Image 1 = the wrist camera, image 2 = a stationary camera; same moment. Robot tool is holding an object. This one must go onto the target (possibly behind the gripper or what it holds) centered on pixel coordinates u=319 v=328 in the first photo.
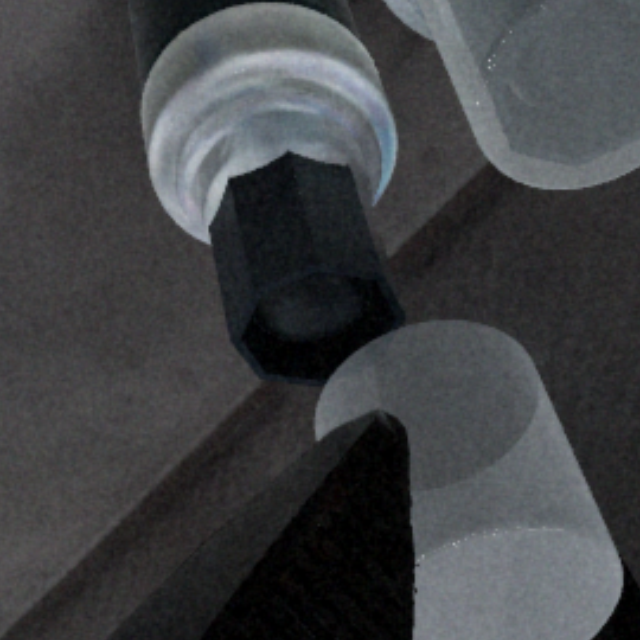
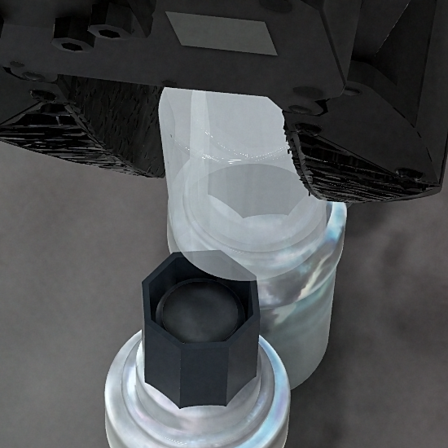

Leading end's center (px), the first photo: (428, 411)
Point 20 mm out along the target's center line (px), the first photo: (346, 435)
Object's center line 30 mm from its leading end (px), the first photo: (484, 581)
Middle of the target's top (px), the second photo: (200, 299)
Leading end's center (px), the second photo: (249, 221)
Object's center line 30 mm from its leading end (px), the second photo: (240, 120)
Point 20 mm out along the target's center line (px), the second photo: (202, 245)
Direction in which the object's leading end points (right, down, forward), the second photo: [0.08, 0.62, 0.78]
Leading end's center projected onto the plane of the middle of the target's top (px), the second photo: (246, 273)
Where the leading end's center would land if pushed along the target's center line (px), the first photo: (396, 311)
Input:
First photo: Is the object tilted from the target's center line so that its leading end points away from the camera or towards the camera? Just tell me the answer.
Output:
Away
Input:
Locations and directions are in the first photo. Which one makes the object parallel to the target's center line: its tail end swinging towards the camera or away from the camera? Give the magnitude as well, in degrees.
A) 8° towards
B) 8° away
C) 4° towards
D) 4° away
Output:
B
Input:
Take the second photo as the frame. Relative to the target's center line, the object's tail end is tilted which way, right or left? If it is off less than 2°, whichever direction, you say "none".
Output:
Left
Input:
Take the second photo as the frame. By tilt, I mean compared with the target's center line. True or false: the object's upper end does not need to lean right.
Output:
false
